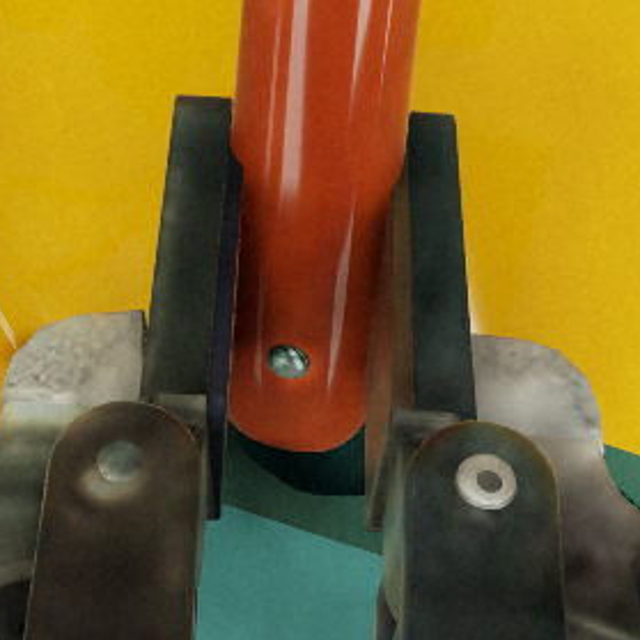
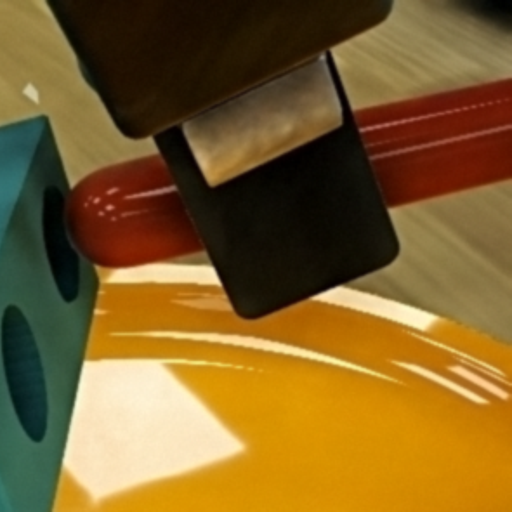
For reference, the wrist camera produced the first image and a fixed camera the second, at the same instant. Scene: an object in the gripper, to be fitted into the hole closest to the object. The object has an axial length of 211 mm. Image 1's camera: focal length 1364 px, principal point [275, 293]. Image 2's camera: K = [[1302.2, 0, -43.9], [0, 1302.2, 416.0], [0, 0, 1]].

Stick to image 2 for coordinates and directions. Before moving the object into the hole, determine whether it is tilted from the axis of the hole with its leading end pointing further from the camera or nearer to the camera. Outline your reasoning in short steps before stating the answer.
If it were straight, the object would be seen about 77° from end-on
It's seen about 91° from end-on
Its rear end leans 91 - 77 = 14° further from the camera, so its leading end points nearer to the camera
Final answer: nearer

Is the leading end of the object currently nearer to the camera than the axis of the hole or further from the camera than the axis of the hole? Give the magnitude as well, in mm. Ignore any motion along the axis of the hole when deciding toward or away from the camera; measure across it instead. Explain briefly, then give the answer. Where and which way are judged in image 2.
Image 2: leading end at [65, 228], hole at [61, 243]
Image 1: leading end at [291, 433], hole at [315, 438]
Let g be the gap along the axis, d the offset away from image 2's camera, and s the offset downward in image 2
s ≈ -1.8 mm
In image 2 it looks 0.9 mm out along the axis: 0.97 g + 0.22 d = 0.9
In image 1 it looks -2.8 mm across the axis (right is positive): -0.97 d + 0.25 s = -2.8
Solving: g = 0.4 mm, d = 2.4 mm
Final answer: 2.4 mm further
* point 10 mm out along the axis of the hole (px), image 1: [338, 385]
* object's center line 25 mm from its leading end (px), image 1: [306, 262]
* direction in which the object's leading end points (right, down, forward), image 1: [-0.05, 0.77, 0.63]
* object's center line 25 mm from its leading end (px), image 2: [251, 185]
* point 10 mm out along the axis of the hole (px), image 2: [135, 226]
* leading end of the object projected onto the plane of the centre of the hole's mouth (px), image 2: [62, 229]
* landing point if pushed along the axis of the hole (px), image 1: [290, 436]

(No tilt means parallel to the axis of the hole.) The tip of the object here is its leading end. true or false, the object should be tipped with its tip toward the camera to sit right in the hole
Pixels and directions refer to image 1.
false

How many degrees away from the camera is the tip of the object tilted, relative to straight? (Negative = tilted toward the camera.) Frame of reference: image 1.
-4°

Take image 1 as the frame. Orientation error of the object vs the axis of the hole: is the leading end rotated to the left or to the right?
right
